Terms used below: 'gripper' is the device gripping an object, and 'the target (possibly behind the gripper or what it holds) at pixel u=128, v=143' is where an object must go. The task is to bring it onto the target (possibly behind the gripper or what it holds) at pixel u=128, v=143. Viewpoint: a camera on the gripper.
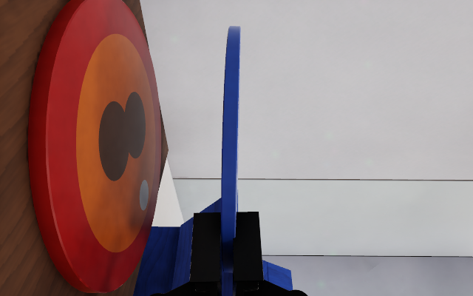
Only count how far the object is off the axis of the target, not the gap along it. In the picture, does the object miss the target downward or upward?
It misses downward in the picture.

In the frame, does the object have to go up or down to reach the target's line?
It has to go up in the frame.

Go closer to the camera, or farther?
Closer.

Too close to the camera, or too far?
Too far.
